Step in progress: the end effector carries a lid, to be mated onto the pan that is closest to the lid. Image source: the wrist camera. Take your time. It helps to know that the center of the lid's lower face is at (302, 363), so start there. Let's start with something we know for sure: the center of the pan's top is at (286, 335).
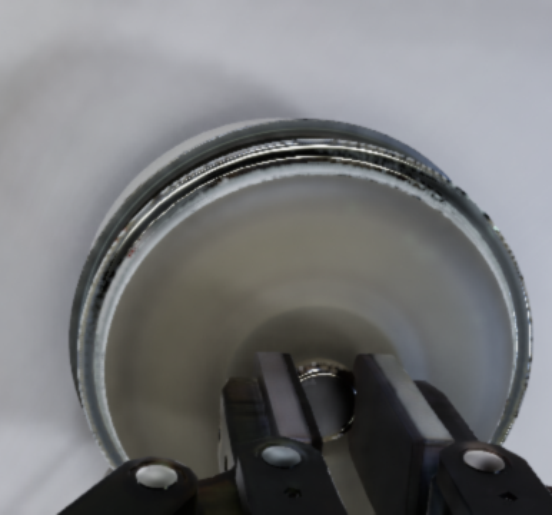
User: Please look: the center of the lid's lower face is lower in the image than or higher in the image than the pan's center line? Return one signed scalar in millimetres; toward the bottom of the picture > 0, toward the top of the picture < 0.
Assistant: -0.1
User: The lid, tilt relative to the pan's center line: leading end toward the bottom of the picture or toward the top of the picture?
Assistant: Down
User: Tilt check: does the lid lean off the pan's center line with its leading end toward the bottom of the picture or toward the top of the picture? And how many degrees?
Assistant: Down, 3°
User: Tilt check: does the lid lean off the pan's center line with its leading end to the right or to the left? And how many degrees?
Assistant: Right, 7°
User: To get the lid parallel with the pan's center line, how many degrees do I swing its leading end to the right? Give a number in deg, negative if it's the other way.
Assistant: -7
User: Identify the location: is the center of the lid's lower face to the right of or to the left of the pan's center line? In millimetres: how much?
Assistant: Left, 0.6 mm
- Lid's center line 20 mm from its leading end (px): (320, 405)
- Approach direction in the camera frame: [-0.11, -0.33, 0.94]
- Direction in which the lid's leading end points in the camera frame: [0.01, -0.29, 0.96]
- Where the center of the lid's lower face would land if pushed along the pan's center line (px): (284, 335)
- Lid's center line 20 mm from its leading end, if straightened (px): (333, 410)
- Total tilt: 8°
